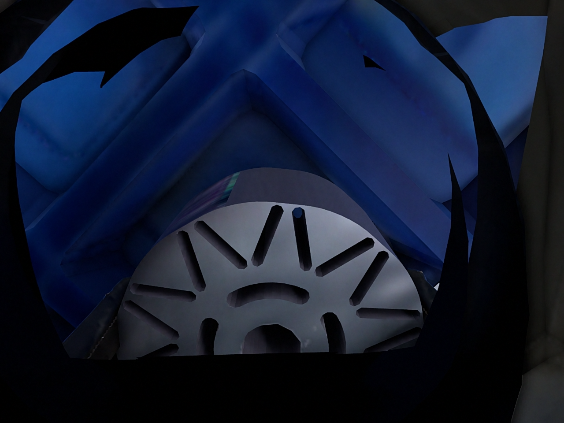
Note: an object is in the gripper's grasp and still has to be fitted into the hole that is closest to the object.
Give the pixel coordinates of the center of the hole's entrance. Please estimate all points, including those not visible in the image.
[254, 267]
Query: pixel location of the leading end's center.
[273, 277]
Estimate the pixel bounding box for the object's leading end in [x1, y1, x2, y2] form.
[160, 167, 383, 371]
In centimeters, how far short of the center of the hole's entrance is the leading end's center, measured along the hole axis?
1.42 cm
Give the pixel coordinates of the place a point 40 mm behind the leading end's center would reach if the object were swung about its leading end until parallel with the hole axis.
[273, 326]
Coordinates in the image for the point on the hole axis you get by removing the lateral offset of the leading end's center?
[252, 279]
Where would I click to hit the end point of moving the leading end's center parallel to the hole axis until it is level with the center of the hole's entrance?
[272, 266]
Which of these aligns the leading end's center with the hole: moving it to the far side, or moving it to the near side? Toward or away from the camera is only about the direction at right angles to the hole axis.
Far side
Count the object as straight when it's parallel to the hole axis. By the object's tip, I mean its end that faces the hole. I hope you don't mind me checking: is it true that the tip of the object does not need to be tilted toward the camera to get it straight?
Yes
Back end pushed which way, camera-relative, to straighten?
Toward the camera.
